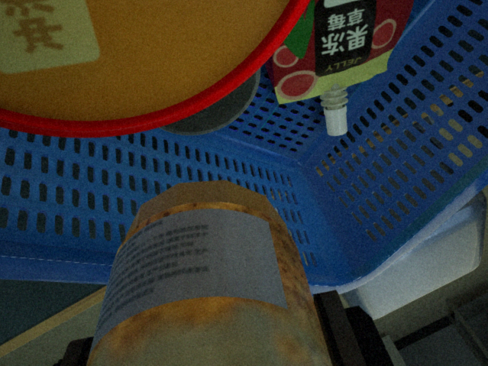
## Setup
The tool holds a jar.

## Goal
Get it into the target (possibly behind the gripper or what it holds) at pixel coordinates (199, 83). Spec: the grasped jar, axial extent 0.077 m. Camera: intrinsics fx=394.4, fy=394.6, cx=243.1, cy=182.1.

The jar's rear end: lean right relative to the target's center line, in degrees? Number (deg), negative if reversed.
-10

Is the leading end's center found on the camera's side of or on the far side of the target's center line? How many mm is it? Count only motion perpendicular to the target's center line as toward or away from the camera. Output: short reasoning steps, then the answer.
Leading end at [208, 246], target at [199, 83]
Gap along the axis ≈ 92.6 mm
Pushed straight in, it lands at [166, 112]
Its miss has a component of 16.5 px away from the camera
Scale that way ≈ 1.58 px/mm
Offset = 16.5 / 1.58 = 10.4 mm
=> 10.4 mm to the far side

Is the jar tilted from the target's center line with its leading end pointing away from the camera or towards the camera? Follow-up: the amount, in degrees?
15° away

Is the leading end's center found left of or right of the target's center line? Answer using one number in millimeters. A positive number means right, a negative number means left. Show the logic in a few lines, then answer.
Leading end at [208, 246], target at [199, 83]
Gap along the axis ≈ 92.6 mm
Pushed straight in, it lands at [166, 112]
Its miss has a component of 40.3 px left
Scale that way ≈ 1.86 px/mm
Offset = 40.3 / 1.86 = 21.7 mm
=> -21.7

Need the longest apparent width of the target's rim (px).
121

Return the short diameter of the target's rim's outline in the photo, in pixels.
105

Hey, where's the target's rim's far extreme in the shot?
[213, 128]

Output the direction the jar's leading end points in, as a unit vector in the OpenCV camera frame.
[-0.09, -0.55, 0.83]

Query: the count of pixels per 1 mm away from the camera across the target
1.6

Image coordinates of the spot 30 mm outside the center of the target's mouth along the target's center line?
[213, 115]
